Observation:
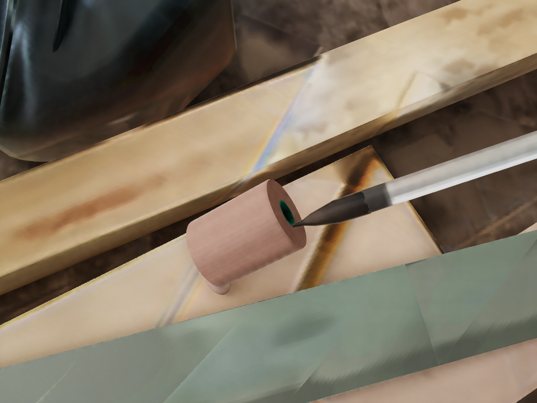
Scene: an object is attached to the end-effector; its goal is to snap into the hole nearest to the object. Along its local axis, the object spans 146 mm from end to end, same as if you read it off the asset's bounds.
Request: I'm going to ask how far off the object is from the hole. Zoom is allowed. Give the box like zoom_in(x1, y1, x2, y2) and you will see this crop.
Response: zoom_in(250, 170, 370, 290)
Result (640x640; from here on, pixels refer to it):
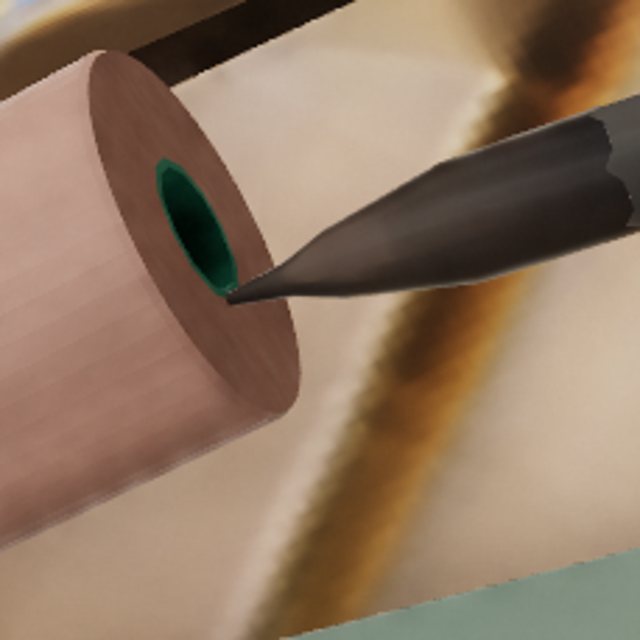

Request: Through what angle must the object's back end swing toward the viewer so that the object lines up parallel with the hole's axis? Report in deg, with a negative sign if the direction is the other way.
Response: +4

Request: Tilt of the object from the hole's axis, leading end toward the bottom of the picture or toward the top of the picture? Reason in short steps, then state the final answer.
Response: Leading end at [227, 300]
20 mm back along its center line: [541, 195]
If it were straight, that would be at [519, 153]
The difference has a component of 47.3 px toward the bottom of the picture
At about 17.08 px/mm, that's 47.3 / 17.08 = 2.8 mm
Its back end leans asin(2.8 / 20) = 8° that way, so its leading end points toward the top of the picture
So: Up

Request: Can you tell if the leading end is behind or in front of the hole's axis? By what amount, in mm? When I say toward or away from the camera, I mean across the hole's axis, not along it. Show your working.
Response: Leading end at [227, 300], hole at [197, 229]
Gap along the axis ≈ 2.1 mm
Pushed straight in, it lands at [198, 314]
Its miss has a component of 38.6 px toward the viewer
Scale that way ≈ 4.81 px/mm
Offset = 38.6 / 4.81 = 8.0 mm
So: 8.0 mm in front

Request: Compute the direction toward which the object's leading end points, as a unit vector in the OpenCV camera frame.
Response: [-0.91, 0.32, 0.25]
